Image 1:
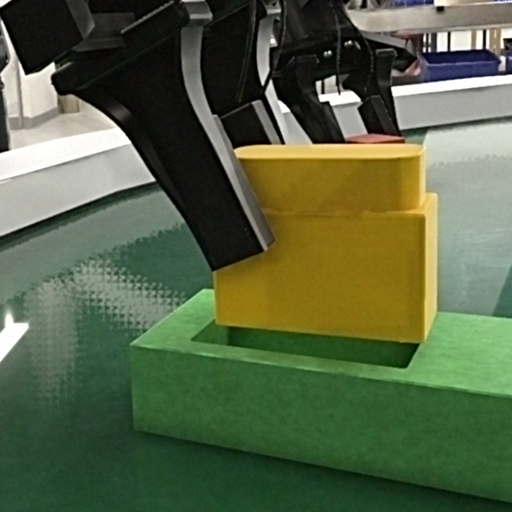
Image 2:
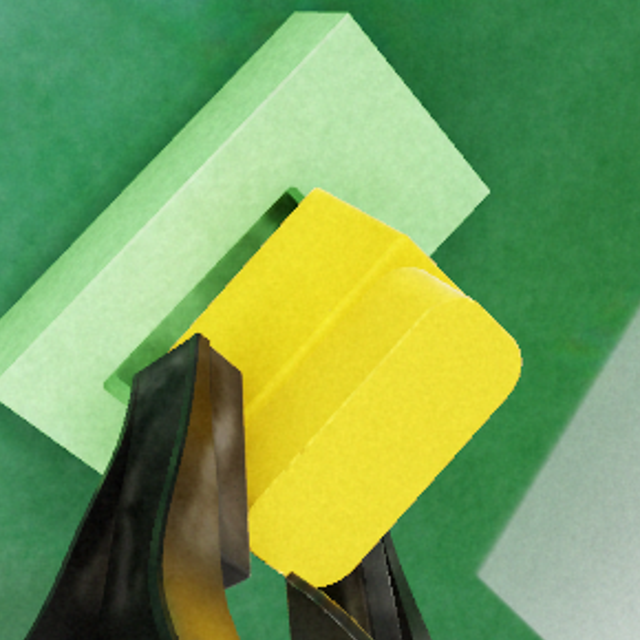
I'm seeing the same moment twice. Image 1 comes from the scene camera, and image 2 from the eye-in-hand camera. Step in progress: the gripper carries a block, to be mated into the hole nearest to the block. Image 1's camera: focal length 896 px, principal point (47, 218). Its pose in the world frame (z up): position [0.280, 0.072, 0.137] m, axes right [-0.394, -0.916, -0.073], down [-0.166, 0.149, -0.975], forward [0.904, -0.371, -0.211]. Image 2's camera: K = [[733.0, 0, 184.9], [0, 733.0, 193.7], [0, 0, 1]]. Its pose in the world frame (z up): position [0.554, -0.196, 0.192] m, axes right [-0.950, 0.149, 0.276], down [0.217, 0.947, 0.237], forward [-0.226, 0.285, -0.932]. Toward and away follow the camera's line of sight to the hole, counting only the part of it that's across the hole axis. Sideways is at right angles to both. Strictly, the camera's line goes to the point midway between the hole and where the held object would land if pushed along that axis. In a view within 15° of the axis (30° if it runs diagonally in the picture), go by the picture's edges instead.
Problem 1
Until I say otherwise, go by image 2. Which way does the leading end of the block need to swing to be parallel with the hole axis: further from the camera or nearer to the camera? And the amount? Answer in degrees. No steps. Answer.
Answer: 0 degrees

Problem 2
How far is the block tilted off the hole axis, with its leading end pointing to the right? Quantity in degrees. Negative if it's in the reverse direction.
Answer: 1

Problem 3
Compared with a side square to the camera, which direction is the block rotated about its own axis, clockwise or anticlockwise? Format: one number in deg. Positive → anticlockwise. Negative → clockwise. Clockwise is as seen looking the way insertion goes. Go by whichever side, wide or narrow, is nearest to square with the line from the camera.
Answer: 6

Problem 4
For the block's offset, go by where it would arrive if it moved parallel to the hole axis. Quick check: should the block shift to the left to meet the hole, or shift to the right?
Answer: It should shift to the left.

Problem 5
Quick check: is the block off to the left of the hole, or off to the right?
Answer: It's off to the right.

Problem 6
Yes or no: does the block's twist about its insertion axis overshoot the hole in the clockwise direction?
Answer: No
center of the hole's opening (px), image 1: (306, 335)
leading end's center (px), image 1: (324, 318)
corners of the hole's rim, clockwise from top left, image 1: (188, 340), (227, 308), (427, 329), (406, 369)
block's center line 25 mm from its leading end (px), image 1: (323, 242)
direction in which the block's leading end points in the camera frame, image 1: [0.08, 0.97, 0.21]
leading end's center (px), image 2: (270, 321)
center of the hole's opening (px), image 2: (243, 327)
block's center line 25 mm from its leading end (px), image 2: (314, 369)
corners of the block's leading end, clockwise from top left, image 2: (316, 184), (394, 262), (227, 449), (138, 384)
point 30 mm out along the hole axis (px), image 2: (292, 384)
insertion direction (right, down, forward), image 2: [-0.28, -0.24, 0.93]
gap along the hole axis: 7 mm
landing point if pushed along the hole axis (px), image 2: (260, 310)
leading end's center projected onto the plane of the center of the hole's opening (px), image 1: (325, 337)
